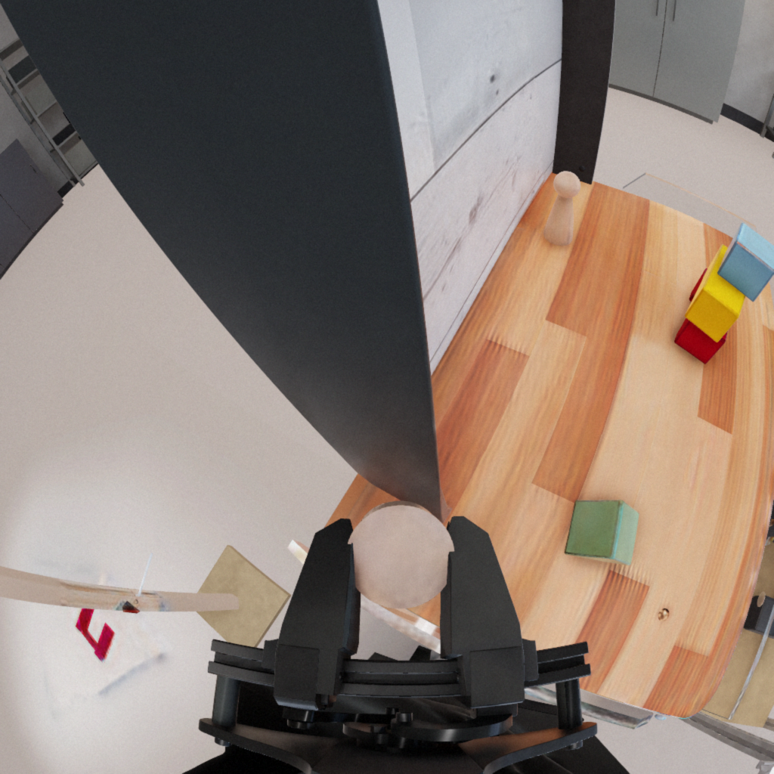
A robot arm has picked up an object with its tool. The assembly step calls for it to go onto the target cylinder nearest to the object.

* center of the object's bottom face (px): [400, 541]
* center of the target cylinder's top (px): [393, 538]
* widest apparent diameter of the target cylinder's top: 76 px
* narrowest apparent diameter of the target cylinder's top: 74 px
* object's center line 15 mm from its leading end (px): [400, 549]
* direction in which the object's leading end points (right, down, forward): [0.03, 0.26, 0.97]
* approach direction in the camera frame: [0.17, 0.46, 0.87]
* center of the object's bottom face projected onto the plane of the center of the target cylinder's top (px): [406, 544]
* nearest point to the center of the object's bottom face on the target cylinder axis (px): [385, 534]
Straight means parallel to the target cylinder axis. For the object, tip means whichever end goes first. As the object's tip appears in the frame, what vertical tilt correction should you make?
Tip tilted down
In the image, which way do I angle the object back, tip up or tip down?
Tip down
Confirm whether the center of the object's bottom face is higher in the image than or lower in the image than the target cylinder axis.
lower
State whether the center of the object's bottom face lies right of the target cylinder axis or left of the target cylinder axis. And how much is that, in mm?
5.0 mm right
